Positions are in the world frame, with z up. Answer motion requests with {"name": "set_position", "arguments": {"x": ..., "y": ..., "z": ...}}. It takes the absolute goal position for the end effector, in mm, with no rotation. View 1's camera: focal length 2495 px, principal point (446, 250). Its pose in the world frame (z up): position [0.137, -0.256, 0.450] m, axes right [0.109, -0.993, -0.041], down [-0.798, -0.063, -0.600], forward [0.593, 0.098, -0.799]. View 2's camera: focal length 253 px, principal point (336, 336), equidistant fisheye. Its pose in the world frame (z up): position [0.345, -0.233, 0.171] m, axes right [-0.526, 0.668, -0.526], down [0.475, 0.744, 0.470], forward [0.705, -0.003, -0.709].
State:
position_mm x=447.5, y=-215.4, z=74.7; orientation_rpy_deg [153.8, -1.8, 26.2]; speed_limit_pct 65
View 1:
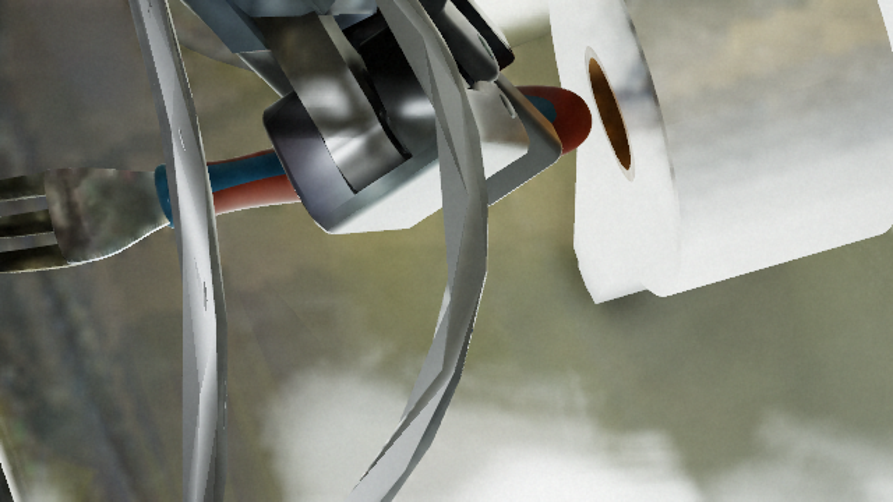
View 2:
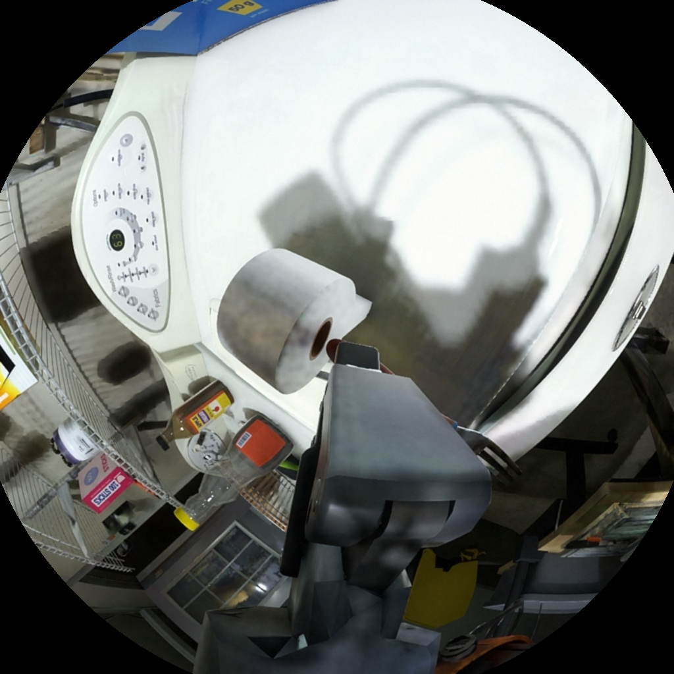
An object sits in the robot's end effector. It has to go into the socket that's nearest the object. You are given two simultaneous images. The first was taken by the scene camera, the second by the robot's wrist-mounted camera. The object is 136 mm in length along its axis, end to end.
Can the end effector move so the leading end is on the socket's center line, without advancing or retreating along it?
{"name": "set_position", "arguments": {"x": 441.9, "y": -217.9, "z": 81.0}}
